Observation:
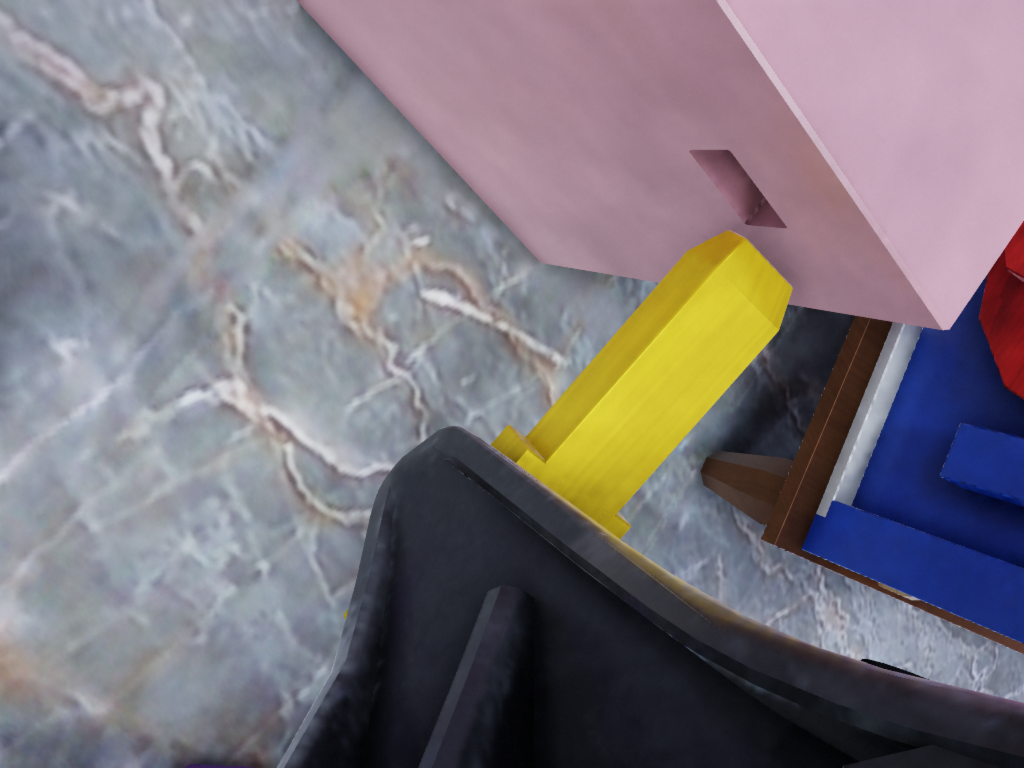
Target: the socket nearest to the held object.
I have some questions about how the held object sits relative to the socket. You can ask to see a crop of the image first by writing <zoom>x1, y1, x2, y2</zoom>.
<zoom>510, 70, 1010, 570</zoom>
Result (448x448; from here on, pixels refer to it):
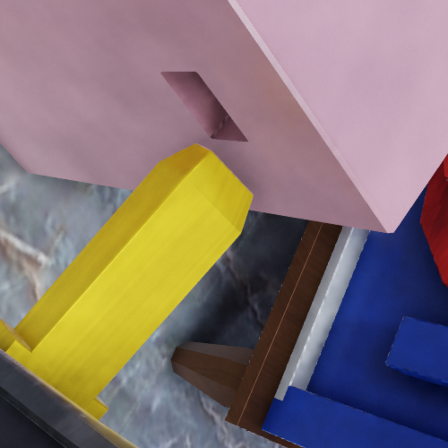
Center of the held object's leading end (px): [225, 168]
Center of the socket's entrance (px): [204, 106]
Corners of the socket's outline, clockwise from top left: [159, 71], [196, 71], [249, 142], [211, 138]
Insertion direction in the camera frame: [0.60, -0.78, 0.19]
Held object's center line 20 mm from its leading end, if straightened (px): [138, 287]
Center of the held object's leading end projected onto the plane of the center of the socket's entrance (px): [253, 130]
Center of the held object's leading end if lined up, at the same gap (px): [176, 144]
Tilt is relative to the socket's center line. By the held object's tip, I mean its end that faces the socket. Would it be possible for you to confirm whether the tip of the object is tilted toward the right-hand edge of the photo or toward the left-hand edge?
It is tilted toward the right-hand edge.
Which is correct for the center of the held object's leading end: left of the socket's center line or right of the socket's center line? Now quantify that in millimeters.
7 mm right
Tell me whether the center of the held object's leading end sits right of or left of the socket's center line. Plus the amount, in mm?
7 mm right
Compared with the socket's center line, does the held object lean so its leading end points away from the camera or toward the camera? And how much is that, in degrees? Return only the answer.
15° toward
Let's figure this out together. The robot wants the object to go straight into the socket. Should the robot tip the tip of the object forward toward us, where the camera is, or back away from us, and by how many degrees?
Back away from us, 15 degrees.
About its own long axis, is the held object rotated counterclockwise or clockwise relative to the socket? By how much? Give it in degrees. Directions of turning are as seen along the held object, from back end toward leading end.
0°
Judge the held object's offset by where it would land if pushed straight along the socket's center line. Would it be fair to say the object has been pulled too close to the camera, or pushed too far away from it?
pulled
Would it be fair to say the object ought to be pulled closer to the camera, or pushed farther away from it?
pushed
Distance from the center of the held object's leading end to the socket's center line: 8 mm
